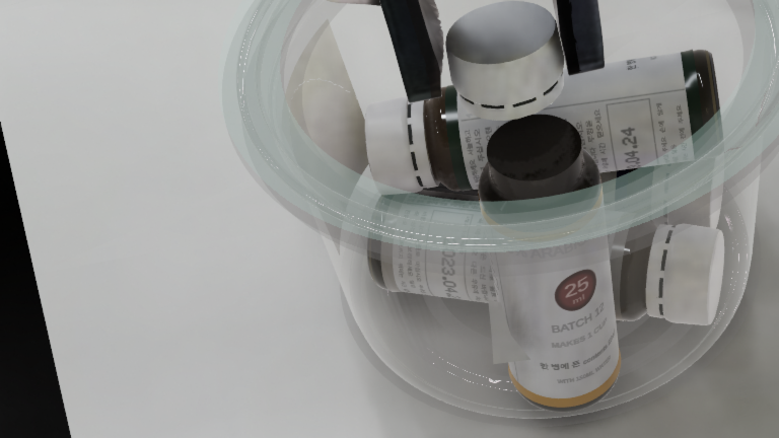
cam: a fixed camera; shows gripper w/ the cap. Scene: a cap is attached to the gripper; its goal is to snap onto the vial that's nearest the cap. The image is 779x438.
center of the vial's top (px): [533, 146]
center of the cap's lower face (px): [511, 88]
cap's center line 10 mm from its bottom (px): [503, 46]
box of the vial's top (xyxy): [486, 114, 581, 180]
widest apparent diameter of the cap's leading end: 106 px
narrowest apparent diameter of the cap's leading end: 61 px
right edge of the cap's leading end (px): [564, 78]
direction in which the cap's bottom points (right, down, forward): [0.20, 0.76, 0.62]
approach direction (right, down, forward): [0.16, 0.68, 0.71]
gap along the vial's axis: 5.1 mm
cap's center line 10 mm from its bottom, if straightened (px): [505, 49]
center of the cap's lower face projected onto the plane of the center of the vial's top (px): [514, 107]
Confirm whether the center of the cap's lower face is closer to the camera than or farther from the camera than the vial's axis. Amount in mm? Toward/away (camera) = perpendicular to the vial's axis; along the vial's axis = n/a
farther, 11.8 mm
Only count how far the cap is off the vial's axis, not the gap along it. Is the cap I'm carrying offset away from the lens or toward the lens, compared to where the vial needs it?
It's offset away from the lens.
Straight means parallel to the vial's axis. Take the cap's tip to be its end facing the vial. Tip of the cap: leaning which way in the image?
Right
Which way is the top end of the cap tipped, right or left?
It's tipped left.
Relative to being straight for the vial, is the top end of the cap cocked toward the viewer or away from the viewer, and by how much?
Away from the viewer, 6°
